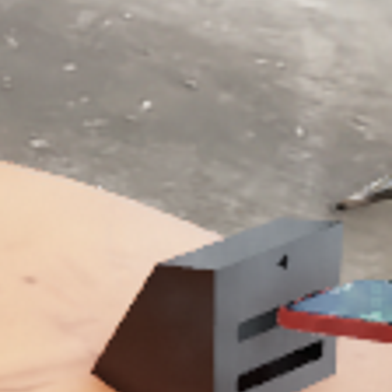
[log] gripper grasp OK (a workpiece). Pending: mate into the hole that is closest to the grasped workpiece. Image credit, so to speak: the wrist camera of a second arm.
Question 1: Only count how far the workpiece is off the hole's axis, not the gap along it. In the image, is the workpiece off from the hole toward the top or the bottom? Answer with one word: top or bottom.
top
